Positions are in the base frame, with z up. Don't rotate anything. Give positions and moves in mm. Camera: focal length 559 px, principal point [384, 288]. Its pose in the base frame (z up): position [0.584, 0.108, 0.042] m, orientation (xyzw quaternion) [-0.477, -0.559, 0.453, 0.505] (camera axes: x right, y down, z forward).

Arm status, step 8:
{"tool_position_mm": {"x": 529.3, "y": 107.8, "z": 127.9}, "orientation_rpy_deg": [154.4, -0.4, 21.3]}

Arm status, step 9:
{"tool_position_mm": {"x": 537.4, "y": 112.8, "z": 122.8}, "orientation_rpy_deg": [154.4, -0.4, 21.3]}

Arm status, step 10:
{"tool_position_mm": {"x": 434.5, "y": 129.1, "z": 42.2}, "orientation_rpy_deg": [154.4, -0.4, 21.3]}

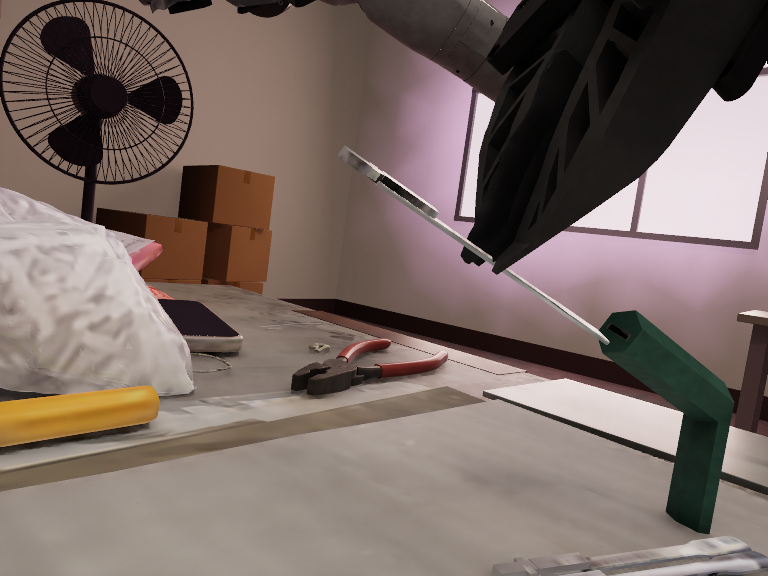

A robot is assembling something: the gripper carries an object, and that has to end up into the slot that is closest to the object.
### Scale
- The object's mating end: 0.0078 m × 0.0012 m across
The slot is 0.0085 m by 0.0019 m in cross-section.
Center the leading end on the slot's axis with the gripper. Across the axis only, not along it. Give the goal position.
{"x": 433.9, "y": 130.9, "z": 46.2}
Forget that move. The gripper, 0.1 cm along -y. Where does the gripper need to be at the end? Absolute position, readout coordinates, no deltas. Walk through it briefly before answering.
Now at {"x": 434.5, "y": 129.1, "z": 42.2}
Move by {"x": 0.0, "y": -1.0, "z": 0.0}
x: 434.5 + 0.0 = 434.5
y: 129.1 - 1.0 = 128.1
z: 42.2 + 0.0 = 42.2
Answer: {"x": 434.5, "y": 128.1, "z": 42.2}
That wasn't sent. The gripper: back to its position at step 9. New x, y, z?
{"x": 537.4, "y": 112.8, "z": 122.8}
